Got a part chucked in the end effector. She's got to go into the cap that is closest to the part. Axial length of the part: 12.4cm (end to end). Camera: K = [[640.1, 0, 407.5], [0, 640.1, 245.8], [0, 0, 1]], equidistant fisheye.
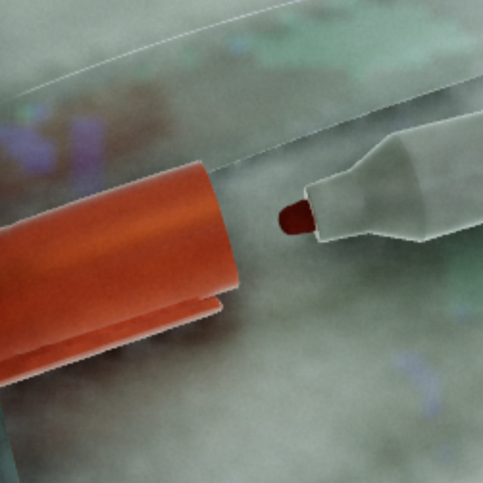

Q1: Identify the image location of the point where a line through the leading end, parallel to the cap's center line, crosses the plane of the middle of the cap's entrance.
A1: (225,241)
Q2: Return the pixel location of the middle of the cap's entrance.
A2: (218,224)
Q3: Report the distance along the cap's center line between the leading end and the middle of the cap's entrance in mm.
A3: 7 mm
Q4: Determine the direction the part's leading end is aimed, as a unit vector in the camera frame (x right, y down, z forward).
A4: [-0.93, 0.28, -0.22]
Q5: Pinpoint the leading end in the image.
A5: (279,224)
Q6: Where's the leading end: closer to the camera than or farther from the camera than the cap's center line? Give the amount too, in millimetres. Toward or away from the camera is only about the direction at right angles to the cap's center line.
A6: Hard to tell from this view: somewhere between 12 mm closer and 0 mm. I'd look again from closer, or from another side.
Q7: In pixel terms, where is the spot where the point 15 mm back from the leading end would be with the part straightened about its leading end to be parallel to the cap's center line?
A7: (392,189)
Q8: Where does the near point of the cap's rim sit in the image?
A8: (223,221)
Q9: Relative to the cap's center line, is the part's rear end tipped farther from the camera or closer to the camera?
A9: closer
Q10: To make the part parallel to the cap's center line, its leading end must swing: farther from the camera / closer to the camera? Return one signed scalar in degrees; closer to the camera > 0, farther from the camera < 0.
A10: 8
